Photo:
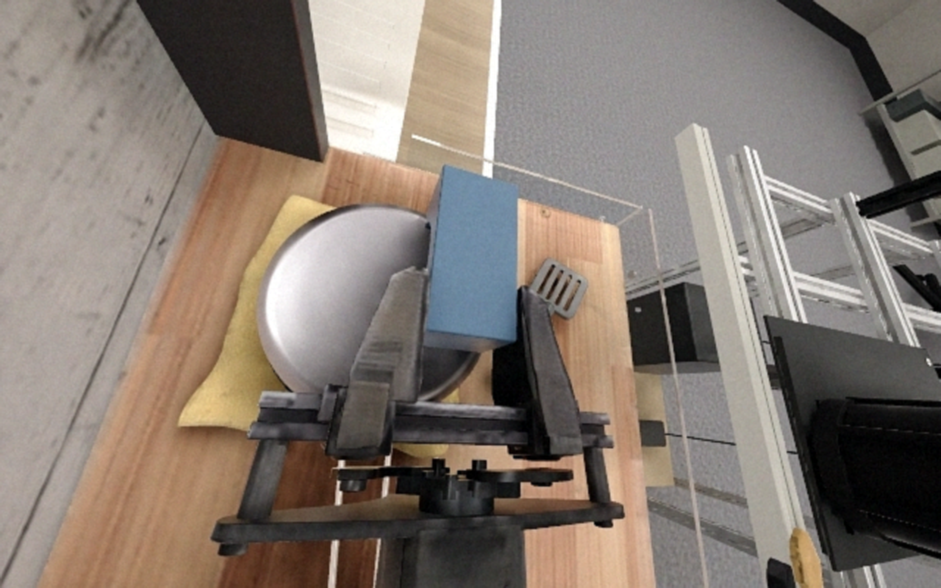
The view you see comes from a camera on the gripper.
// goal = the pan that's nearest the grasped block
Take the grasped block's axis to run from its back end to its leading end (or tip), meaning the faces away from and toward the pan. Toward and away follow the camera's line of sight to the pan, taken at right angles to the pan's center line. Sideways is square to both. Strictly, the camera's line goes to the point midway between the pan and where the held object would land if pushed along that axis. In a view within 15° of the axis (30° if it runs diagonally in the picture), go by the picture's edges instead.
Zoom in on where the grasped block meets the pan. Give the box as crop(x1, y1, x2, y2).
crop(200, 0, 720, 520)
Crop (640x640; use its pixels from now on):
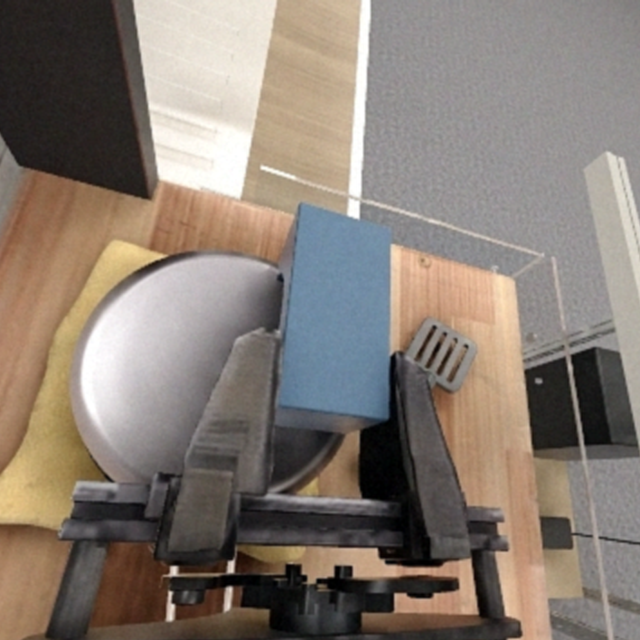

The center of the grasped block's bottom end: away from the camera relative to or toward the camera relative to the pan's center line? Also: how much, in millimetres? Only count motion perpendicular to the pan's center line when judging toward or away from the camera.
21.7 mm away

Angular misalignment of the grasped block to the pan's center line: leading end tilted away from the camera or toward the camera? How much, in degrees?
1° toward

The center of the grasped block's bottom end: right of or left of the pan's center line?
right
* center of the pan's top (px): [231, 367]
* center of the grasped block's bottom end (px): [312, 341]
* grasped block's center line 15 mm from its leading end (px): [325, 324]
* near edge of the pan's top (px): [150, 496]
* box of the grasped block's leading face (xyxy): [258, 256, 355, 434]
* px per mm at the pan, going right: 3.2
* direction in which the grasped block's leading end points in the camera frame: [-0.33, 0.29, 0.90]
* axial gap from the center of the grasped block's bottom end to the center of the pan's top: 1.4 mm
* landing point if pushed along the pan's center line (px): [311, 342]
